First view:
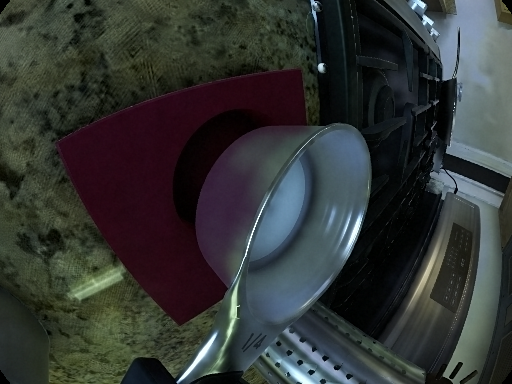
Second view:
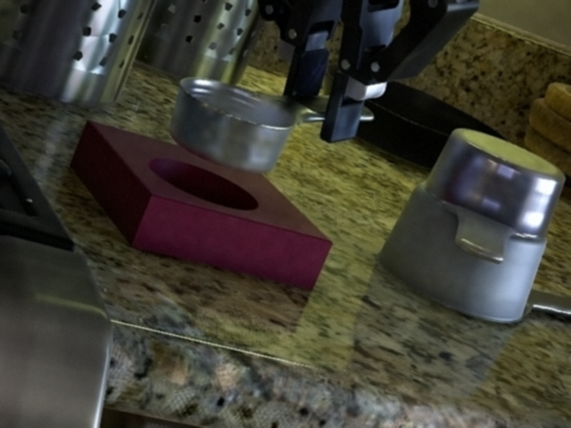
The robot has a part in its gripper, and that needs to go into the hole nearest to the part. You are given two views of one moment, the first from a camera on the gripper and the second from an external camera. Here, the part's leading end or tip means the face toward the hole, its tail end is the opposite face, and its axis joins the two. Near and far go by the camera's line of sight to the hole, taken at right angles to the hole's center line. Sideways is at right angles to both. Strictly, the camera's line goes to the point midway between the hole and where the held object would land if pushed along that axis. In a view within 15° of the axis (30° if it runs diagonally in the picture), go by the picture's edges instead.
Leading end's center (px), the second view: (220, 150)
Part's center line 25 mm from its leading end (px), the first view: (326, 235)
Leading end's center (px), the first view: (265, 206)
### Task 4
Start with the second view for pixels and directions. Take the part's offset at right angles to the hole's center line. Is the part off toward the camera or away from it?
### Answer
away
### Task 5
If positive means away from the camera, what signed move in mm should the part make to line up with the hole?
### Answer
-4 mm
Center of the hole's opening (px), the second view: (203, 183)
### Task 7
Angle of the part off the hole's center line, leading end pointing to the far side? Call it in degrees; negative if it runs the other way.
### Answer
3.0
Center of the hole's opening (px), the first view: (241, 181)
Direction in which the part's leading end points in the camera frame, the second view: [-0.34, 0.89, 0.29]
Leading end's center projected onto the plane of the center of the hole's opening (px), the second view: (207, 183)
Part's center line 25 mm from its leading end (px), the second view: (237, 103)
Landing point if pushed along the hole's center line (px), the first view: (236, 189)
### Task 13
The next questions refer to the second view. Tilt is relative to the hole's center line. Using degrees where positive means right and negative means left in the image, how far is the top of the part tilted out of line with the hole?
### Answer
-2.1°
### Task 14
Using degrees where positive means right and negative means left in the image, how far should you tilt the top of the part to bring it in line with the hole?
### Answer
2.1°
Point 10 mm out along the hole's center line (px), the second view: (211, 165)
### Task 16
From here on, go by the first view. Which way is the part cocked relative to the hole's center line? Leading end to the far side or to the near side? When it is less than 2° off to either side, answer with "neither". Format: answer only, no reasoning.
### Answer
neither
